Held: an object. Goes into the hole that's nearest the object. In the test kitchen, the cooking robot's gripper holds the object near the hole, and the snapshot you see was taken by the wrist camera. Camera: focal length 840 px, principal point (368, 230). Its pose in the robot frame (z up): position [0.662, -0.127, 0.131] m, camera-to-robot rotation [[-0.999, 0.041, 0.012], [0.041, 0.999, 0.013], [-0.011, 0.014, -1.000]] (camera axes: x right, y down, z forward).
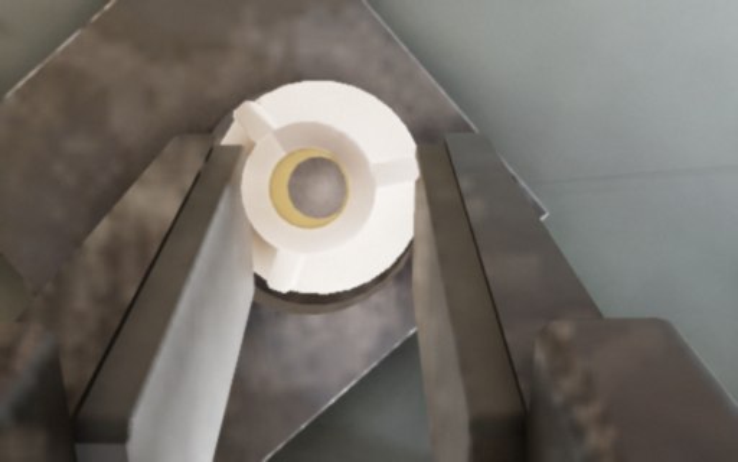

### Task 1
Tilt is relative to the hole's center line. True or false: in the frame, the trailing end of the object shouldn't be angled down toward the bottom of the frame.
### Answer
True
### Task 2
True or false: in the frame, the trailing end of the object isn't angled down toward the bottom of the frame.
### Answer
False
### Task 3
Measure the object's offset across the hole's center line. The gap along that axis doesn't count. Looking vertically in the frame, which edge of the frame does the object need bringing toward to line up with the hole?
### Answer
The bottom edge
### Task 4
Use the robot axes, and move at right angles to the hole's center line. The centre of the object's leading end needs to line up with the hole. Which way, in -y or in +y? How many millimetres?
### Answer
+y, 1 mm
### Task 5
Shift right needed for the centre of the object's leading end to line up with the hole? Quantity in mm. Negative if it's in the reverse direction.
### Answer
-2
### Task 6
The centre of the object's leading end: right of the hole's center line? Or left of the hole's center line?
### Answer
right
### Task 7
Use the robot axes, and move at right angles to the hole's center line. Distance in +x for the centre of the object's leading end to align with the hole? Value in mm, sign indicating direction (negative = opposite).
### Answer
2
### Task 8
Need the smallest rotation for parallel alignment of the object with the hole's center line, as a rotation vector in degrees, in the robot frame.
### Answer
[2, 1, 0]
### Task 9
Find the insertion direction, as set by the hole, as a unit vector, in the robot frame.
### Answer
[0.00, 0.00, -1.00]
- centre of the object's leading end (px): (319, 187)
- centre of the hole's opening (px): (308, 198)
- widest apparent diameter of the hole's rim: 234 px
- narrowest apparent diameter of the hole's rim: 230 px
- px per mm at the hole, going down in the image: 8.4
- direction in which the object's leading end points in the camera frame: [0.00, -0.06, 1.00]
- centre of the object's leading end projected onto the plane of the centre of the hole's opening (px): (321, 188)
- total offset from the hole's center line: 2 mm
